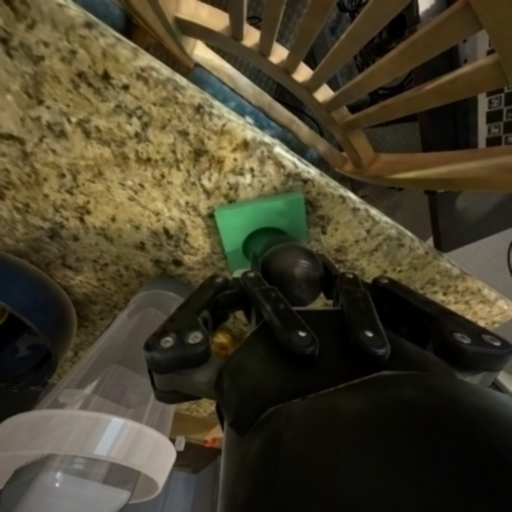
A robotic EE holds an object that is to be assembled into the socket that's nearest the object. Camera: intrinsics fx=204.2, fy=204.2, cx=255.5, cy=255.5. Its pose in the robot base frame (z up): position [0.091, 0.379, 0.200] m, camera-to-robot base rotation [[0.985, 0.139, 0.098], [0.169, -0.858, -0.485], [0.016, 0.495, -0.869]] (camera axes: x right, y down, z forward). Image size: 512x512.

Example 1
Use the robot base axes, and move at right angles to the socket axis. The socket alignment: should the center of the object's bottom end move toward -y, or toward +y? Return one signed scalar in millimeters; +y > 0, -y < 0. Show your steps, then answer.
Move to the right ≈ -13.7 mm, along [0.92, 0.38, 0.00]
Move away from the viewer ≈ 1.4 mm, along [0.38, -0.92, 0.00]
y: -13.7 × 0.38 + 1.4 × -0.92 = -6.5 mm
Answer: -6.5

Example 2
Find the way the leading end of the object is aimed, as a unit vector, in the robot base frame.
[-0.01, -0.02, -1.00]

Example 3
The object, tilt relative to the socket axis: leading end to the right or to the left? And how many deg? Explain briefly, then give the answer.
Leading end at [284, 259]
30 mm back along its center line: [290, 278]
If it were straight, that would be at [289, 279]
The difference has a component of 0.6 px to the right
At about 1.33 px/mm, that's 0.6 / 1.33 = 0.5 mm
Its back end leans asin(0.5 / 30) = 1° that way, so its leading end points to the left
Answer: 1° left
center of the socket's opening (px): [268, 252]
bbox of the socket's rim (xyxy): [241, 227, 294, 274]
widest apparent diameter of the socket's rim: 54 px
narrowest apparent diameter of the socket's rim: 48 px
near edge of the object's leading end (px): [280, 234]
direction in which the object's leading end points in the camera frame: [-0.03, -0.48, 0.88]
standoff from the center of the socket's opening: 20.7 mm
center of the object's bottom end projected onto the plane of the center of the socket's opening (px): [281, 248]
